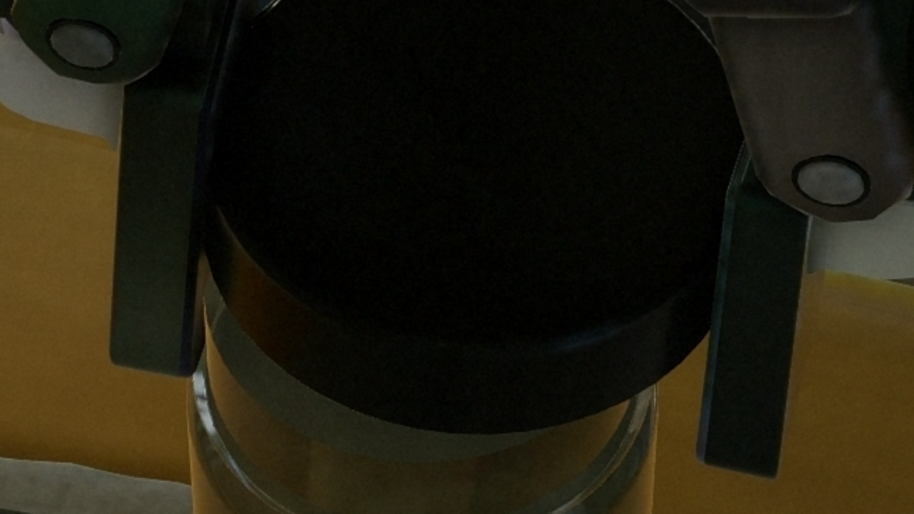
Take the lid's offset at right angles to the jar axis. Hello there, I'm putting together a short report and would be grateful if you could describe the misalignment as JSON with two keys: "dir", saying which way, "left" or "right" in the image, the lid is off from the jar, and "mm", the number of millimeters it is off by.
{"dir": "right", "mm": 4}
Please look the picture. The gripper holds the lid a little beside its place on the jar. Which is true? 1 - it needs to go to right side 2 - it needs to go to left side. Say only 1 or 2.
2
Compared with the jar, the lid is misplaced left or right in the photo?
Right
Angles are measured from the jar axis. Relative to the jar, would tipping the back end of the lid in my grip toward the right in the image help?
No
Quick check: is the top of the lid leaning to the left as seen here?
No.
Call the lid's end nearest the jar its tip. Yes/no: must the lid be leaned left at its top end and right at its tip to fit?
yes
